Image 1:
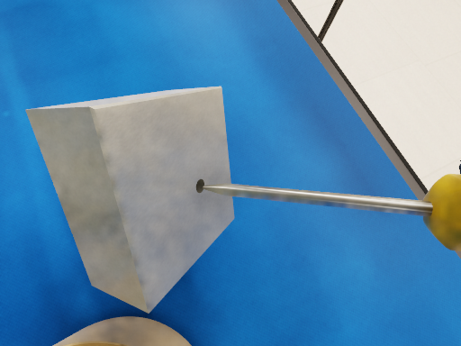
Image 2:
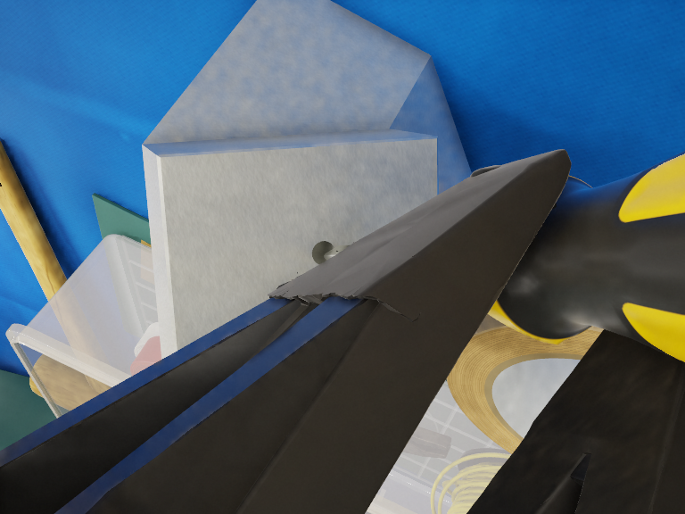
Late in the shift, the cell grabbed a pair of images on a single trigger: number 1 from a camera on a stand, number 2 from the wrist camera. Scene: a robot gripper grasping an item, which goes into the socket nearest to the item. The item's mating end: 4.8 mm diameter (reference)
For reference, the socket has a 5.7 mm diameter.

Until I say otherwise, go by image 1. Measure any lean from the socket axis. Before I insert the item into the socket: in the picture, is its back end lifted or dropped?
Lifted
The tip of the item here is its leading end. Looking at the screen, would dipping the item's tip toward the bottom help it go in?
No
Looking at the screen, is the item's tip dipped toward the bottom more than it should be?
Yes
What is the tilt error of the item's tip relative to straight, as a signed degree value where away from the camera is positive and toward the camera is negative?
-11°
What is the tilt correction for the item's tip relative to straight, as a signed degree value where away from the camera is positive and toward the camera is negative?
+11°
